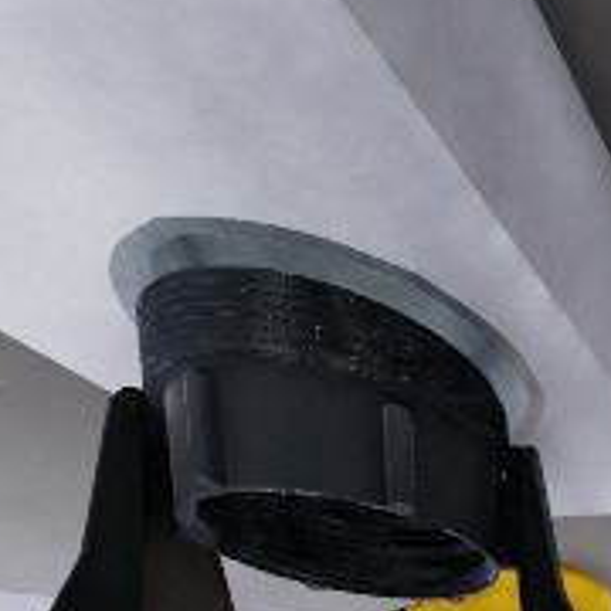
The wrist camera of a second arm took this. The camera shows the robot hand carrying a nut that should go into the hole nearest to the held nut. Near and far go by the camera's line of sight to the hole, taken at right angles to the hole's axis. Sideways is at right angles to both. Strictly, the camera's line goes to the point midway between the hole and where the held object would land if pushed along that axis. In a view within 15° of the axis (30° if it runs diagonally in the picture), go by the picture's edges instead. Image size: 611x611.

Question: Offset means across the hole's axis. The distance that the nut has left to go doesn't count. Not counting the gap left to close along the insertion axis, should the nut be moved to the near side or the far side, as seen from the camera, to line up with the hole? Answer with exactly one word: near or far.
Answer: near

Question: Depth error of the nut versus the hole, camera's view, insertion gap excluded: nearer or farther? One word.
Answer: farther

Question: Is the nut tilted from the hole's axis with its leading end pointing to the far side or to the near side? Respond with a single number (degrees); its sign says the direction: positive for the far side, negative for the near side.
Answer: +1

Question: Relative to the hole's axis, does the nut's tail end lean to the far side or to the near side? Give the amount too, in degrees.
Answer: near side, 1°

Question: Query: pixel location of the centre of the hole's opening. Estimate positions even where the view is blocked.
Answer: x=354, y=363

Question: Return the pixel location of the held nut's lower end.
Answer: x=340, y=376

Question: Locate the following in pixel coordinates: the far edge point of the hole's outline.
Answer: x=357, y=437

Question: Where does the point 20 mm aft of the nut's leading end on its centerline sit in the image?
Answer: x=347, y=487

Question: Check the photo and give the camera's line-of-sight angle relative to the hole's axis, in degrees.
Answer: 63°

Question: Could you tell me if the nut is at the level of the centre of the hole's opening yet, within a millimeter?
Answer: yes

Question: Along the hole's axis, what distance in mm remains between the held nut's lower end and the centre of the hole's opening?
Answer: 0.7 mm

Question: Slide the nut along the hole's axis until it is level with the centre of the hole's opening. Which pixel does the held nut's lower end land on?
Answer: x=340, y=373

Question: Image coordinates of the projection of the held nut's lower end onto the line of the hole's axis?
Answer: x=354, y=367
